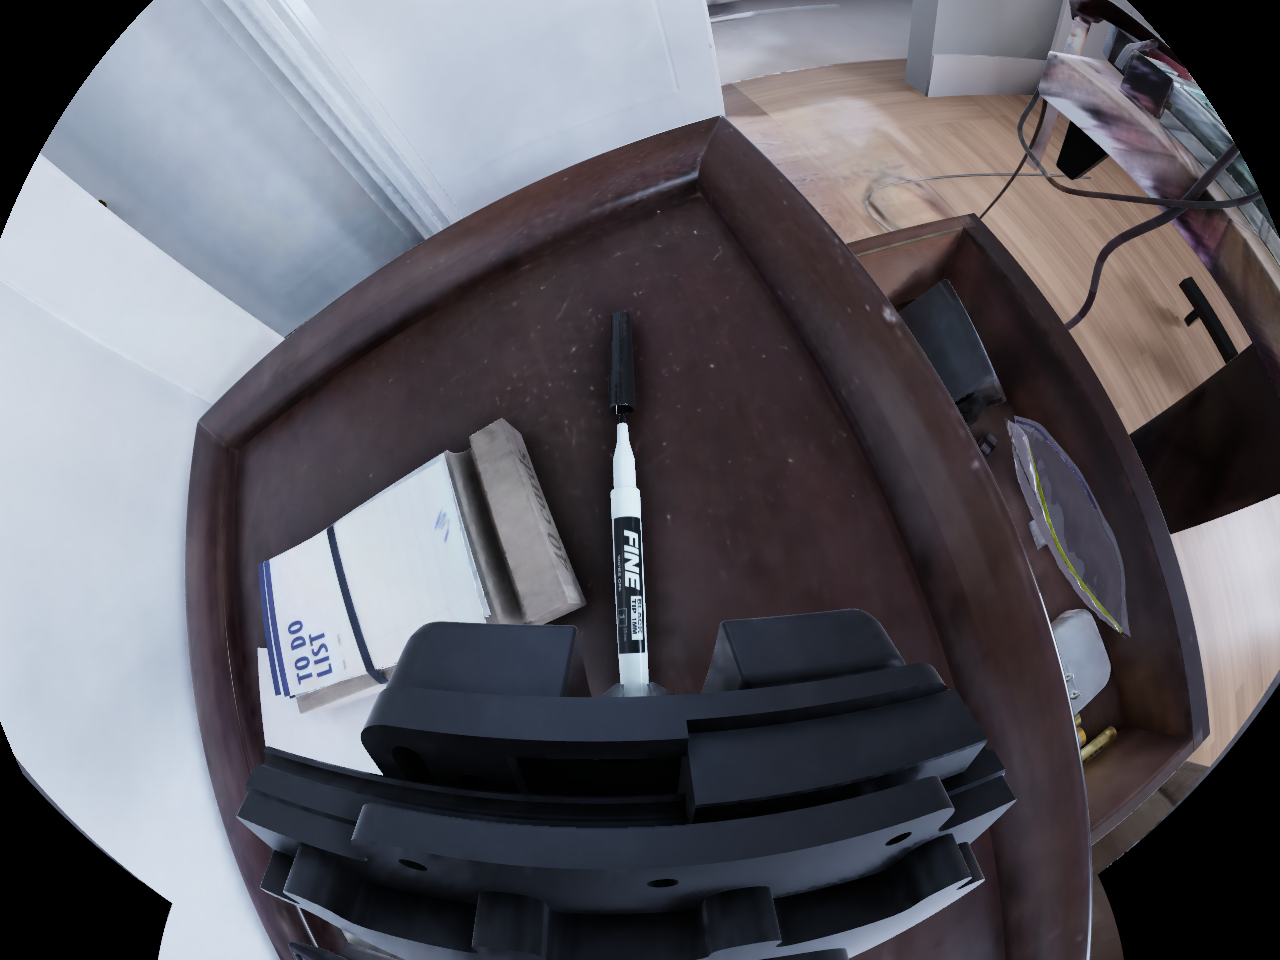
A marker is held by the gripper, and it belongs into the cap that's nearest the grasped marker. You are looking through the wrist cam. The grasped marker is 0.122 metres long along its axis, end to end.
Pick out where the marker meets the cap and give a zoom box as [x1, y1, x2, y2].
[550, 390, 650, 490]
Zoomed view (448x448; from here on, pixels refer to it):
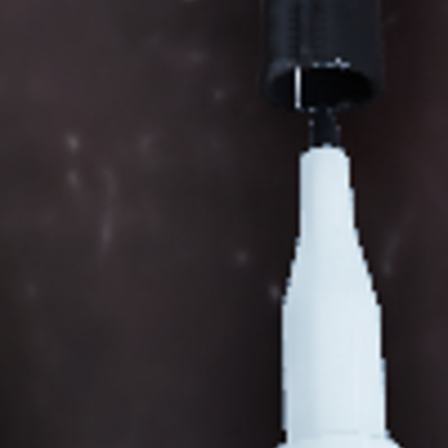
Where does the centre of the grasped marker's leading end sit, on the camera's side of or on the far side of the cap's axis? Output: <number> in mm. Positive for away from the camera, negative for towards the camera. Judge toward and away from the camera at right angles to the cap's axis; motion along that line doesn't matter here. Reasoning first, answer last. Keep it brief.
Leading end at (322, 104), cap at (321, 90)
Gap along the axis ≈ 0.6 mm
Pushed straight in, it lands at (322, 99)
Its miss has a component of 8.9 px away from the camera
Scale that way ≈ 4.69 px/mm
Offset = 8.9 / 4.69 = 1.9 mm
Answer: 1.9
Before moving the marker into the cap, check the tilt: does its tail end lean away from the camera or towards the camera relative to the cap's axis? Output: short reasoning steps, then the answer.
Leading end at (322, 104)
30 mm back along its center line: (335, 417)
If it were straight, that would be at (327, 426)
The difference has a component of 7.3 px towards the camera
At about 3.26 px/mm, that's 7.3 / 3.26 = 2.2 mm
Its tail end leans asin(2.2 / 30) = 4° that way, so its leading end points away from the camera
Answer: Towards
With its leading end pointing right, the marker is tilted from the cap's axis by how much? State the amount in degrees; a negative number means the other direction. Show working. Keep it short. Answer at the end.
Leading end at (322, 104)
30 mm back along its center line: (335, 417)
If it were straight, that would be at (327, 426)
The difference has a component of 8.8 px right
At about 11.81 px/mm, that's 8.8 / 11.81 = 0.7 mm
Its tail end leans asin(0.7 / 30) = 1° that way, so its leading end points left
Answer: -1
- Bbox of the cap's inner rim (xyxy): [270, 68, 371, 111]
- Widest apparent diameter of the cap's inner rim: 101 px
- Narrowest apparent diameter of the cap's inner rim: 42 px
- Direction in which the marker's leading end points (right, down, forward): [-0.05, -0.93, 0.35]
